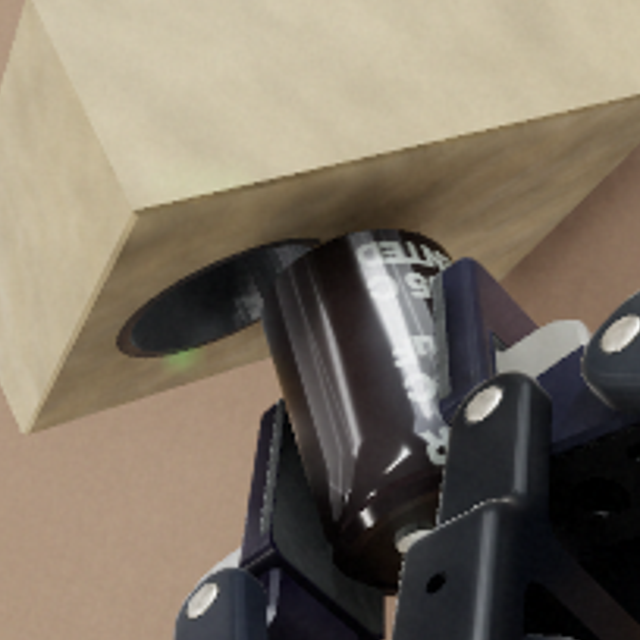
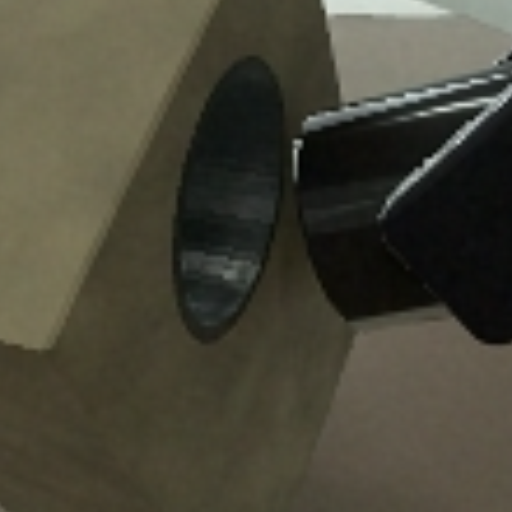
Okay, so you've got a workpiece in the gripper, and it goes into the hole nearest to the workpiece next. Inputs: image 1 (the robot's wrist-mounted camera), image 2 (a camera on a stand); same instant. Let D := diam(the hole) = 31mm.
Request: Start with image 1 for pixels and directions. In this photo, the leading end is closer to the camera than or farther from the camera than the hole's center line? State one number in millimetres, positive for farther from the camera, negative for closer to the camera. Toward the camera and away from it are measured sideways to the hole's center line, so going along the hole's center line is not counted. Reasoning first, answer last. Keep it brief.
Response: Image 1: leading end at (358, 295), hole at (227, 300)
Image 2: leading end at (340, 222), hole at (235, 200)
Let g be the gap along the axis, d the offset away from image 1's camera, and s the offset to the right in image 1
s ≈ 18.0 mm
In image 1 it looks 7.7 mm out along the axis: 0.95 g + 0.31 d - 0.01 s = 7.7
In image 2 it looks 0.3 mm across the axis (down is positive): 1.0 d + 0.04 s = 0.3
Solving: g = 8.4 mm, d = -0.4 mm
Final answer: -0.4

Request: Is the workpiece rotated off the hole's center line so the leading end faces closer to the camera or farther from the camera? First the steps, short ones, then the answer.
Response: If it were straight, the workpiece would be seen about 74° from end-on
It's seen about 52° from end-on
Its rear end leans 74 - 52 = 22° closer to the camera, so its leading end points farther from the camera
Final answer: farther

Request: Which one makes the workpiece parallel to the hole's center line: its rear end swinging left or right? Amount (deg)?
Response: 7° right
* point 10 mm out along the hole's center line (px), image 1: (255, 357)
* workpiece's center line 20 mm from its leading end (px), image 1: (395, 399)
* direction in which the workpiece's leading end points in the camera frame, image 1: [-0.30, -0.77, 0.56]
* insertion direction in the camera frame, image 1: [-0.45, -0.87, 0.19]
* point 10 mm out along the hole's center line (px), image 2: (313, 215)
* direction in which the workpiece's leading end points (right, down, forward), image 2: [-0.85, 0.14, 0.51]
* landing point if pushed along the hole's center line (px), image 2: (280, 211)
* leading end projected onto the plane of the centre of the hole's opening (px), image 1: (333, 247)

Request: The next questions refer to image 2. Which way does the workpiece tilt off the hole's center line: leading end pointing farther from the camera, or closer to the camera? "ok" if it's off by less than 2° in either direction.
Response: farther
